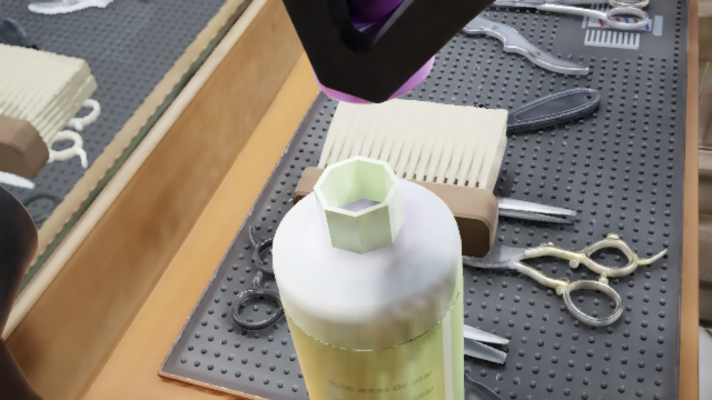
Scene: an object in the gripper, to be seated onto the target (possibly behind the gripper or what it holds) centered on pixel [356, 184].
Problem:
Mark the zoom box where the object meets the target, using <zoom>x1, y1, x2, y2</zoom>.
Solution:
<zoom>220, 0, 550, 330</zoom>
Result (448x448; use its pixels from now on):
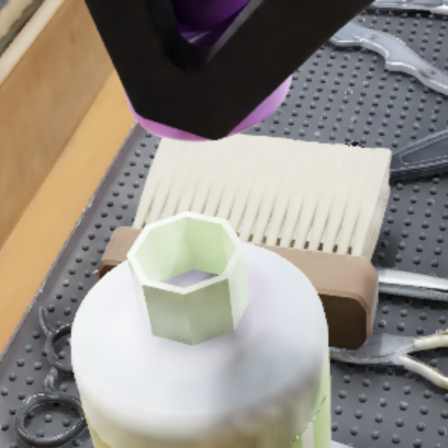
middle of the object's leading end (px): (210, 89)
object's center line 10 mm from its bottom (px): (198, 40)
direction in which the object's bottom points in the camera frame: [0.20, 0.66, 0.73]
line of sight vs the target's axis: 47°
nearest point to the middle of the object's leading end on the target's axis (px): (162, 101)

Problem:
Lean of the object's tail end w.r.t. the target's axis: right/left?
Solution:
left

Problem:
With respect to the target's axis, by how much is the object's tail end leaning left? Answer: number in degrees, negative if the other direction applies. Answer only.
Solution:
+6

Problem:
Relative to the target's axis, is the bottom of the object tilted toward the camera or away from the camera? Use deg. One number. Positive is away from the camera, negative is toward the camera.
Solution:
+3

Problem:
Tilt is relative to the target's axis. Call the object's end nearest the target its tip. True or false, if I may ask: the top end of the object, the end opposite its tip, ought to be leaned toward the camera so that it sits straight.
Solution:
False

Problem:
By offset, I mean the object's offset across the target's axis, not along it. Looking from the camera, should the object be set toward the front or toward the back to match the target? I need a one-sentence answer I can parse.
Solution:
It should be set toward the front.

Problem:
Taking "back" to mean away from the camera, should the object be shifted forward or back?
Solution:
forward
